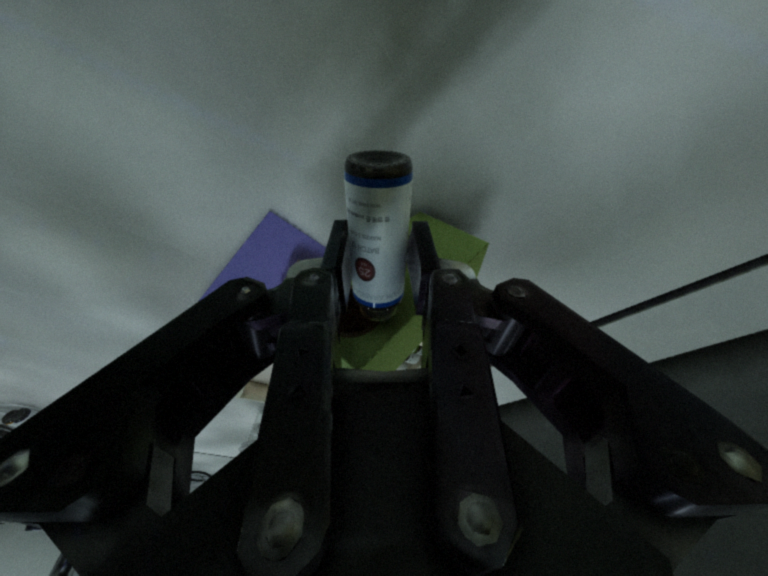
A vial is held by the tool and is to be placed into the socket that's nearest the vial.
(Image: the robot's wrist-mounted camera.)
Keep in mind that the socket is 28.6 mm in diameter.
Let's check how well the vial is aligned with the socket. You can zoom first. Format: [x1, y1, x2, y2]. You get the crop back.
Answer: [230, 120, 550, 440]
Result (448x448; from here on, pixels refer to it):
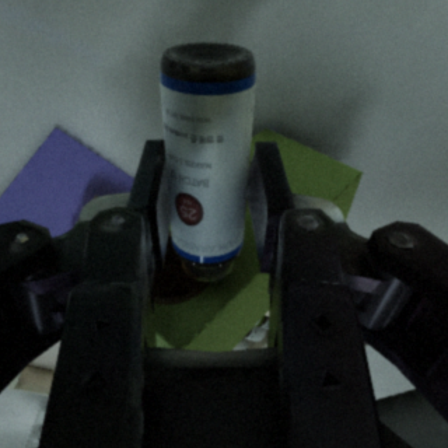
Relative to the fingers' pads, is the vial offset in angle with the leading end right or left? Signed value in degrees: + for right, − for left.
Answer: 0
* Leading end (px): (207, 263)
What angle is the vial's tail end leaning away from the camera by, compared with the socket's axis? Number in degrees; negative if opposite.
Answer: 9
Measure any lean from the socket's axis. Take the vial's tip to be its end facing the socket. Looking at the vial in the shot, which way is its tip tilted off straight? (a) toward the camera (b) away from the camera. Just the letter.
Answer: a
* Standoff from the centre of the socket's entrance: 0.47 cm
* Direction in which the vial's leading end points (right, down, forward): [-0.01, 0.78, 0.63]
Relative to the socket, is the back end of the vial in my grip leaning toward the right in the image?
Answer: Yes
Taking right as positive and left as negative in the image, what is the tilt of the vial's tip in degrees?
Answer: -2°
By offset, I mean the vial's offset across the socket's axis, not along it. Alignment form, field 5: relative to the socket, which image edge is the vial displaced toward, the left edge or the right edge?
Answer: Right edge
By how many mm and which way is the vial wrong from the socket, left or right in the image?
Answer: 13.9 mm right
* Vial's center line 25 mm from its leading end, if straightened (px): (206, 213)
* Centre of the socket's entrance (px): (169, 265)
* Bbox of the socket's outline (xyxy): [130, 236, 208, 297]
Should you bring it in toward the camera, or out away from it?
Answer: Out away from it
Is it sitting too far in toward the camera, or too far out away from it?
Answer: Too far in toward the camera
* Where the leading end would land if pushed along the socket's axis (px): (208, 271)
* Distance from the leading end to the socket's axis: 1.46 cm
